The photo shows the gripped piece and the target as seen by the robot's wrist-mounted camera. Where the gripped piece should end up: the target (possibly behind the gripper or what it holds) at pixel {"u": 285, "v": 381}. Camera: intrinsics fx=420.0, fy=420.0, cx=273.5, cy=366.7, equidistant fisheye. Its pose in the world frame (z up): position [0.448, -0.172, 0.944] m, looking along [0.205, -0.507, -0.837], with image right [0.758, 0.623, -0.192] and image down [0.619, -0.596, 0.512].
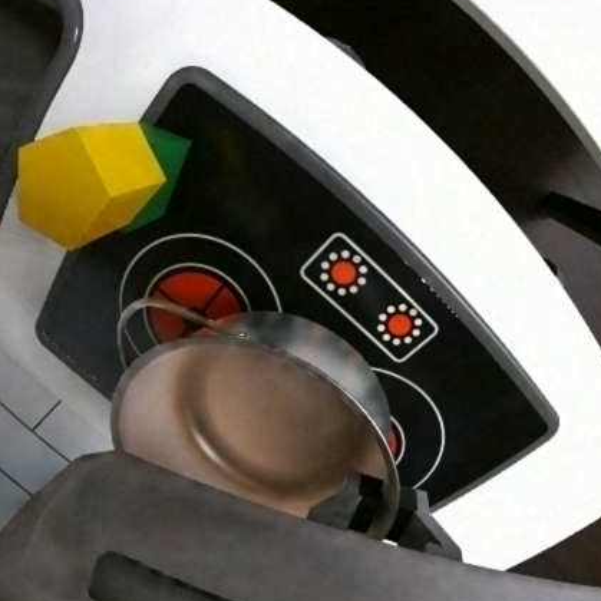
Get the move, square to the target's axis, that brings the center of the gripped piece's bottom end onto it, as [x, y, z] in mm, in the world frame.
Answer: [-1.9, -0.2, 0.0]
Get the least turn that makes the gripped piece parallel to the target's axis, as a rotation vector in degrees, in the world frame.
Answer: [-2, 8, 0]
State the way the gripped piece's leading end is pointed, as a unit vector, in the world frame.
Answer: [0.13, 0.03, -0.99]
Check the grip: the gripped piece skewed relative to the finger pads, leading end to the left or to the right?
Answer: Right
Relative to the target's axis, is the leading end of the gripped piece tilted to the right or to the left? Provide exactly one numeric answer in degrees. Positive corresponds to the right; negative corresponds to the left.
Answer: +8
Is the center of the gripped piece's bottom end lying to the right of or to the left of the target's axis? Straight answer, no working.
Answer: Right
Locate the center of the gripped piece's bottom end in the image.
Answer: x=280, y=410
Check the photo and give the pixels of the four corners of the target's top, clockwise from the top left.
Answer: x=185, y=77, x=552, y=429, x=340, y=554, x=41, y=334
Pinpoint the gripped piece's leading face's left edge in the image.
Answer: x=194, y=375
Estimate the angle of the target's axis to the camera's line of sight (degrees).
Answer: 34
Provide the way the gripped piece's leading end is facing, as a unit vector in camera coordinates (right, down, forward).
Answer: [0.31, -0.45, 0.84]
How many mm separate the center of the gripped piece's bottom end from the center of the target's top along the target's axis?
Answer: 24.1 mm
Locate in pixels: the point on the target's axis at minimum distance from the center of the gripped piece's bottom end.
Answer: x=276, y=408
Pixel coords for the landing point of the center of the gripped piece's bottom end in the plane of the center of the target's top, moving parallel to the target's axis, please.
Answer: x=288, y=383
